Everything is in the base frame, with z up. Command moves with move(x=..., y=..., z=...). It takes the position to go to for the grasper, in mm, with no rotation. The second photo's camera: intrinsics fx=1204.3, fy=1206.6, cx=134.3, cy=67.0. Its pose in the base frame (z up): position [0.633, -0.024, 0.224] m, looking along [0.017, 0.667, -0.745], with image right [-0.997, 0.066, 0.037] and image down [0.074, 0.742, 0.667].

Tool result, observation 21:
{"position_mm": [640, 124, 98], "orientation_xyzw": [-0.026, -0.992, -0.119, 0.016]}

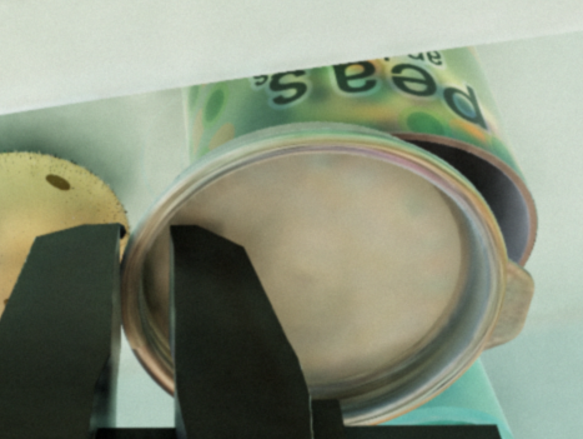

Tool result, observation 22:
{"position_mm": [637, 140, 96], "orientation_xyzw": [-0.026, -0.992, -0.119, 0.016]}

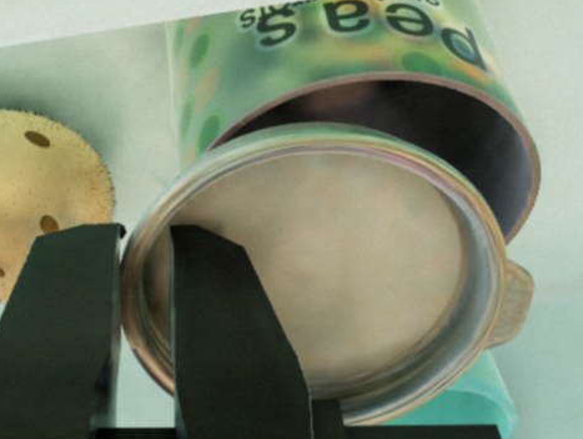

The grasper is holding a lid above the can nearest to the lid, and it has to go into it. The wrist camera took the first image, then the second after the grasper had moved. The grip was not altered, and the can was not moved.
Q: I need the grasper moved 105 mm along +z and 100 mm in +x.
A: move(x=737, y=140, z=201)

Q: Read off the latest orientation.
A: [-0.026, -0.992, -0.119, 0.016]

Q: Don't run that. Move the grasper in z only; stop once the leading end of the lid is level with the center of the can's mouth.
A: move(x=637, y=140, z=87)
